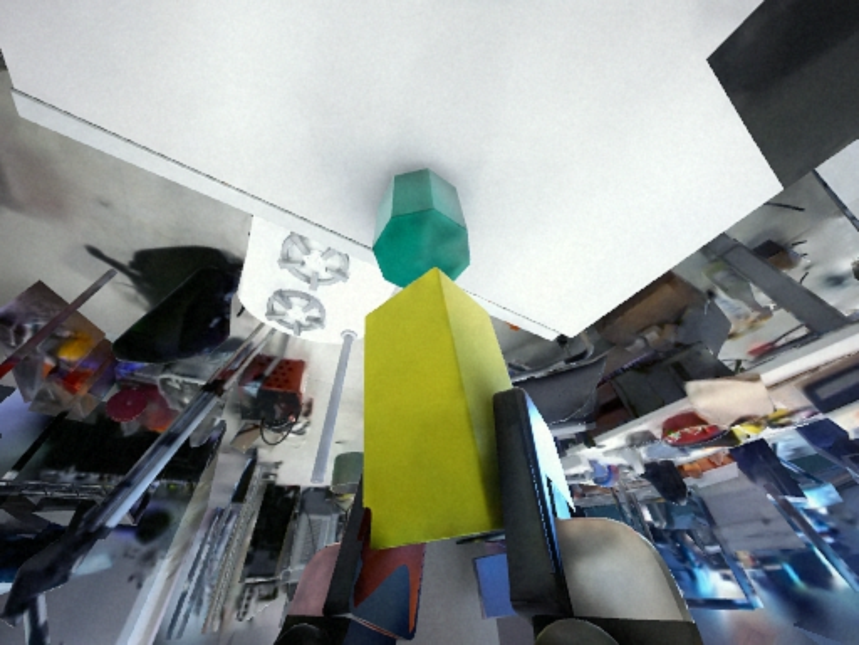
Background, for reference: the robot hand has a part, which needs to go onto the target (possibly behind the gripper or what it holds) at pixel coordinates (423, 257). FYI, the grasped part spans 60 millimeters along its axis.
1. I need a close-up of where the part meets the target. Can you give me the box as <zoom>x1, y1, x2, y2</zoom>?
<zoom>210, 30, 710, 530</zoom>
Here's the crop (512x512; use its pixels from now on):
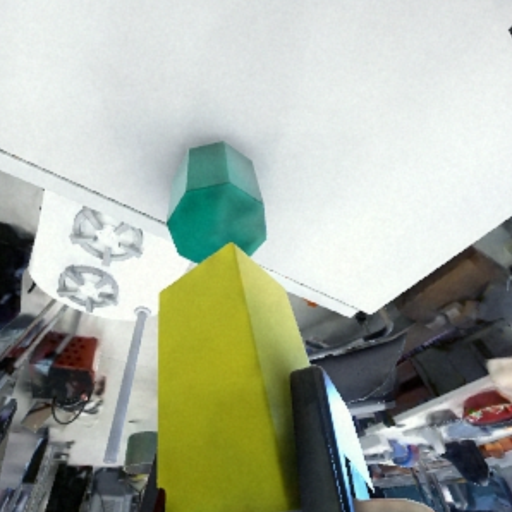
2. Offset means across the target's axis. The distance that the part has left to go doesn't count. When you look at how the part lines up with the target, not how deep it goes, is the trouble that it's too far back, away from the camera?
Yes
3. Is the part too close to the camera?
No.
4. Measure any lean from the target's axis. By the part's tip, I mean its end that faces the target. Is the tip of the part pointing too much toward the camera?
Yes
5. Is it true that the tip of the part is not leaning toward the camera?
No
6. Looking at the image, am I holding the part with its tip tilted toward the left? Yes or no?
Yes
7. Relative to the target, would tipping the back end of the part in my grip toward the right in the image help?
No
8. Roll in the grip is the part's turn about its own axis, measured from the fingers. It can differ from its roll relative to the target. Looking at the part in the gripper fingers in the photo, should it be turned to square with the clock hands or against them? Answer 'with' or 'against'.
with
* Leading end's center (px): (223, 289)
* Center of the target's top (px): (218, 232)
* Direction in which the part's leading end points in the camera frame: [-0.13, -0.79, 0.60]
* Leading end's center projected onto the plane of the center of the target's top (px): (219, 235)
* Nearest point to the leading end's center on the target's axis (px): (222, 285)
